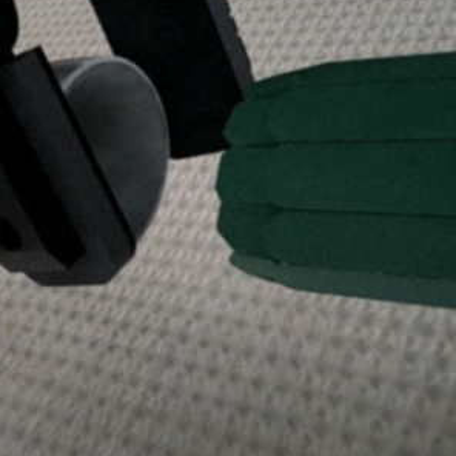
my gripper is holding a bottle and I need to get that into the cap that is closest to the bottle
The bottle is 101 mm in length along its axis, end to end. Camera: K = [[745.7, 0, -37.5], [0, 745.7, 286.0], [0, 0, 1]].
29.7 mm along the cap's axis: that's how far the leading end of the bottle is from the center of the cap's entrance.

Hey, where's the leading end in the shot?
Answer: (257, 178)
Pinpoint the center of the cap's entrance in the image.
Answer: (109, 164)
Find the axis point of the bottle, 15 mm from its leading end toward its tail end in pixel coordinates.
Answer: (362, 180)
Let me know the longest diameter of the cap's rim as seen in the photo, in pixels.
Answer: 188
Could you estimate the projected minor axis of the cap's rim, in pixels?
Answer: 114
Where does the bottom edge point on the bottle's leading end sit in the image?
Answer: (249, 275)
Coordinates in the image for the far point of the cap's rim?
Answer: (163, 167)
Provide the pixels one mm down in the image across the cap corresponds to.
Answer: 5.5
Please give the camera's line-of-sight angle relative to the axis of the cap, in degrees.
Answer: 52
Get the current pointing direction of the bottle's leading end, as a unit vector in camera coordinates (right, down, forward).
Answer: [-0.72, -0.12, 0.69]
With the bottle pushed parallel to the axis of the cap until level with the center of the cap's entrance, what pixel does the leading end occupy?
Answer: (103, 169)
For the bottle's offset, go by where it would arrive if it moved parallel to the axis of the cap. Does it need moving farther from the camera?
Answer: Yes.
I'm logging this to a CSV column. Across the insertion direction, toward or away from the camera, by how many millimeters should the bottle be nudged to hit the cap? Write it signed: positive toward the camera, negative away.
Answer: -1.6
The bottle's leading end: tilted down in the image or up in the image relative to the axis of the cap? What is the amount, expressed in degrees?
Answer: 2° down
